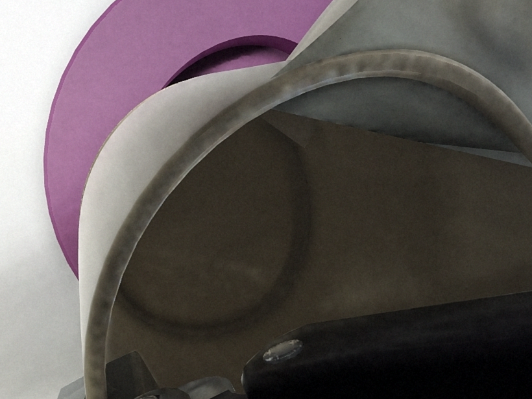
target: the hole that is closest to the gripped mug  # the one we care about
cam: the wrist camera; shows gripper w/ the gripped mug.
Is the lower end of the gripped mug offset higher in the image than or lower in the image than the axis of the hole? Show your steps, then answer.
Leading end at [204, 219], hole at [251, 170]
Gap along the axis ≈ 26.3 mm
Pushed straight in, it lands at [197, 212]
Its miss has a component of 42.1 px toward the bottom of the picture
Scale that way ≈ 2.91 px/mm
Offset = 42.1 / 2.91 = 14.5 mm
Answer: lower
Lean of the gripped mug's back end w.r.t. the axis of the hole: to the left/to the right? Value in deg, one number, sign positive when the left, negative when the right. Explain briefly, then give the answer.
Leading end at [204, 219]
50 mm back along its center line: [252, 262]
If it were straight, that would be at [225, 238]
The difference has a component of 29.3 px to the right
At about 4.27 px/mm, that's 29.3 / 4.27 = 6.9 mm
Its back end leans asin(6.9 / 50) = 8° that way, so its leading end points to the left
Answer: -8
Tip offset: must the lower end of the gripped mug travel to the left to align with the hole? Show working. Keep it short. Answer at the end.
Leading end at [204, 219], hole at [251, 170]
Gap along the axis ≈ 26.3 mm
Pushed straight in, it lands at [197, 212]
Its miss has a component of 52.2 px to the left
Scale that way ≈ 2.88 px/mm
Offset = 52.2 / 2.88 = 18.1 mm
Answer: no
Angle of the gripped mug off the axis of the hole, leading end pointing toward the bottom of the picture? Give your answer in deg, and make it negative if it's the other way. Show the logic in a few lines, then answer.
Leading end at [204, 219]
50 mm back along its center line: [252, 262]
If it were straight, that would be at [225, 238]
The difference has a component of 24.5 px toward the bottom of the picture
At about 4.23 px/mm, that's 24.5 / 4.23 = 5.8 mm
Its back end leans asin(5.8 / 50) = 7° that way, so its leading end points toward the top of the picture
Answer: -7
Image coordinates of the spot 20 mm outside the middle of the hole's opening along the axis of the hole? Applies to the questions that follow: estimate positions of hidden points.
[262, 171]
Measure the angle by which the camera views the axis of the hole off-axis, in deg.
9°
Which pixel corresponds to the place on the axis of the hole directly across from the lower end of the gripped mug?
[265, 171]
